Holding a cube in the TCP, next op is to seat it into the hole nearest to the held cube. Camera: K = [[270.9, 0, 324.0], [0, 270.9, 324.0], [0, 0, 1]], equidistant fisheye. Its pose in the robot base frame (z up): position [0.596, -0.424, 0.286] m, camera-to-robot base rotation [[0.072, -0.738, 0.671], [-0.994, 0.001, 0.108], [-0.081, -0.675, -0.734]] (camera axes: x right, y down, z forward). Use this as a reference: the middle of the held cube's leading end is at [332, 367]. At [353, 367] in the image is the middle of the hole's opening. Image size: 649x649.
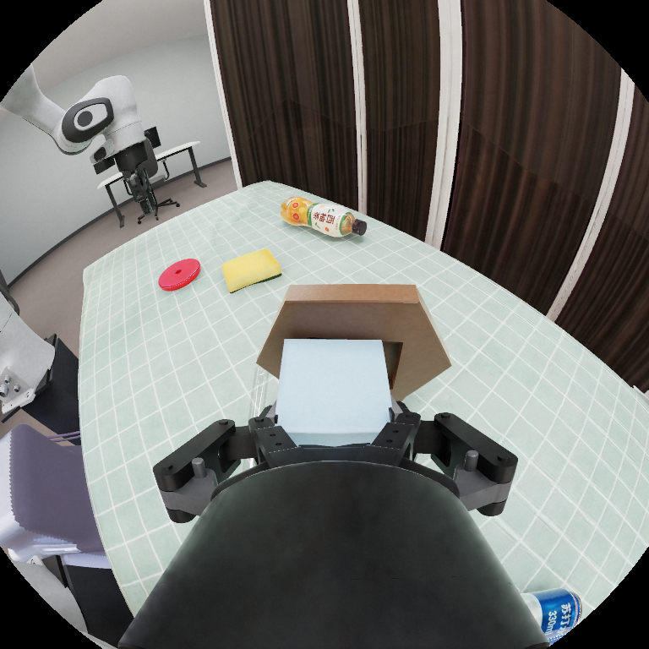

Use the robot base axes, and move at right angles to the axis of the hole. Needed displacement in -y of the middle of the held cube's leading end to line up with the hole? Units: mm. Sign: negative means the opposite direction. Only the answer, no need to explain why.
+15.6

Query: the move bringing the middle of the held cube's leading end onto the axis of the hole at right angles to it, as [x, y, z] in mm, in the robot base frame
[-0.3, -15.6, -4.4]

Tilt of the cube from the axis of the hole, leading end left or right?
left

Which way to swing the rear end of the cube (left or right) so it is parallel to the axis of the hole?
left

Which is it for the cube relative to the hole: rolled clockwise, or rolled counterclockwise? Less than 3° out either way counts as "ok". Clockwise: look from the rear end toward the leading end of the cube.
ok

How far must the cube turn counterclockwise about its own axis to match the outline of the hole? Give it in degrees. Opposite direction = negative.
+1

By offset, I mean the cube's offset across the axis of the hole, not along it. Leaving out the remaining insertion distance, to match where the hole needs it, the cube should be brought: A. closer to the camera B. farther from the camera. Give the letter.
B

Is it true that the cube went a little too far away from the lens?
No

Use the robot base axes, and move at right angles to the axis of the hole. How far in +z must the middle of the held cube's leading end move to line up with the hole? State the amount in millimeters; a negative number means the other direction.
-4.4

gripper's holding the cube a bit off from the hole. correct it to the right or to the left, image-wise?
to the right

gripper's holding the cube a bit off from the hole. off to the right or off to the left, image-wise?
to the left

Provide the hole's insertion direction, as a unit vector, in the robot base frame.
[1.00, -0.02, 0.00]

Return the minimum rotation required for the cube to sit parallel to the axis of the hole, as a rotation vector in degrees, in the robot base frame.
[0, -2, -5]

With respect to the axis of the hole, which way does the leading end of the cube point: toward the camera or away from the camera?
away
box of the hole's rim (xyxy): [301, 337, 404, 389]
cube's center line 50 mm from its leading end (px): [333, 427]
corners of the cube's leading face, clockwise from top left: [279, 338], [382, 334], [374, 389], [295, 392]
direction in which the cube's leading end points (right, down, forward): [0.01, -0.71, 0.71]
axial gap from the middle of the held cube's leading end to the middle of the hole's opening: 4.1 mm
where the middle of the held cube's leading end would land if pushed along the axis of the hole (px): [333, 363]
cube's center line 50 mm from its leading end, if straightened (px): [327, 428]
